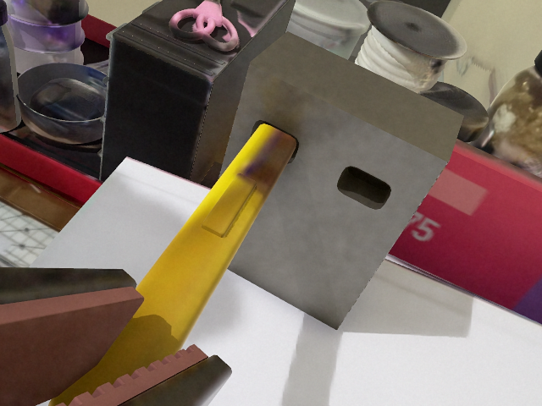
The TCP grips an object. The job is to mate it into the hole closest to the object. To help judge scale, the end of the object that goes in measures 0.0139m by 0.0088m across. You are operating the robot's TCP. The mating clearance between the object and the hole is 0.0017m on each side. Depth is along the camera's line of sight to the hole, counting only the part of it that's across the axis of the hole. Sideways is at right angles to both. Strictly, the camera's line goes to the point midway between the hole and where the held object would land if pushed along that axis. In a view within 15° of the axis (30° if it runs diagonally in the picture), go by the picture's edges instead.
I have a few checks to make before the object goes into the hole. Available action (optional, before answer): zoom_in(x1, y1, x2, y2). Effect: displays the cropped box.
zoom_in(140, 30, 330, 220)
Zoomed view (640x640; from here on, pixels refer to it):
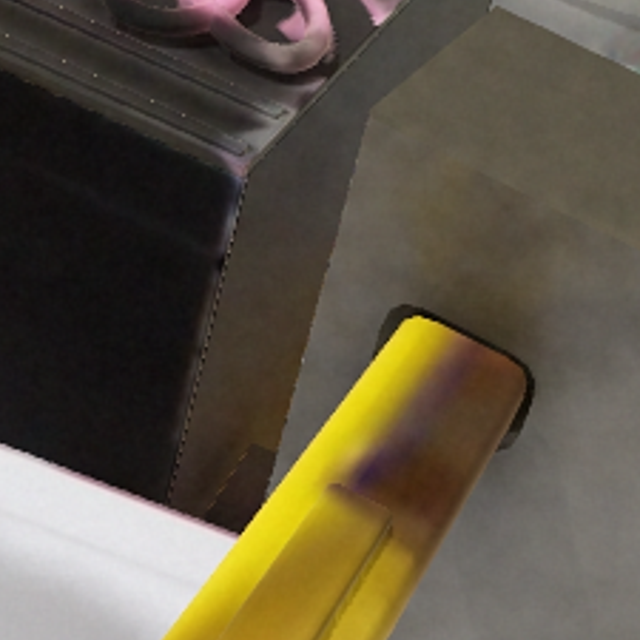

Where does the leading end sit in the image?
(460, 367)

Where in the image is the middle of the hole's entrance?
(451, 378)

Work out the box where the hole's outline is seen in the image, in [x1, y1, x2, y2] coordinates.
[362, 292, 545, 462]

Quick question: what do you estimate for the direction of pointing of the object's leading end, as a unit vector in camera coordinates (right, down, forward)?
[0.29, -0.52, 0.80]

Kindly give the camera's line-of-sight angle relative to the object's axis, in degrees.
30 degrees

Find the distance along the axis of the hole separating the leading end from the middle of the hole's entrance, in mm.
2.6 mm

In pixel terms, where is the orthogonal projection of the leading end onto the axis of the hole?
(440, 390)

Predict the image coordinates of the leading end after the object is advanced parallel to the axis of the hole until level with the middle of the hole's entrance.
(470, 355)

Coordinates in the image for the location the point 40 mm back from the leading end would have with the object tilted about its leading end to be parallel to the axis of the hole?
(264, 596)

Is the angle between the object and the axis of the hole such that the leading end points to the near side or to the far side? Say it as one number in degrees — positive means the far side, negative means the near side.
8

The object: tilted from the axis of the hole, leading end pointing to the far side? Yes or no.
yes

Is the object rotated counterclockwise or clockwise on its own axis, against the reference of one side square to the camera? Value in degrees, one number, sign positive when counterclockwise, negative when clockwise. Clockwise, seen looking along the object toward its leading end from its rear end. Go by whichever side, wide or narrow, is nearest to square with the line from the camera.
8

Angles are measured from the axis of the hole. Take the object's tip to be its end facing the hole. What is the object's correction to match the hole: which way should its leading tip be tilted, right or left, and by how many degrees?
Right, 4 degrees

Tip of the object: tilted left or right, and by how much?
Left by 4°

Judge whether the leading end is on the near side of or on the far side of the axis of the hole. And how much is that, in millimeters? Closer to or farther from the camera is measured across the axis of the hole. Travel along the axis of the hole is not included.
near side, 3.8 mm

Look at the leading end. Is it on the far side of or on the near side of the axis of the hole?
near side

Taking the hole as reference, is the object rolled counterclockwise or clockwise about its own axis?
clockwise
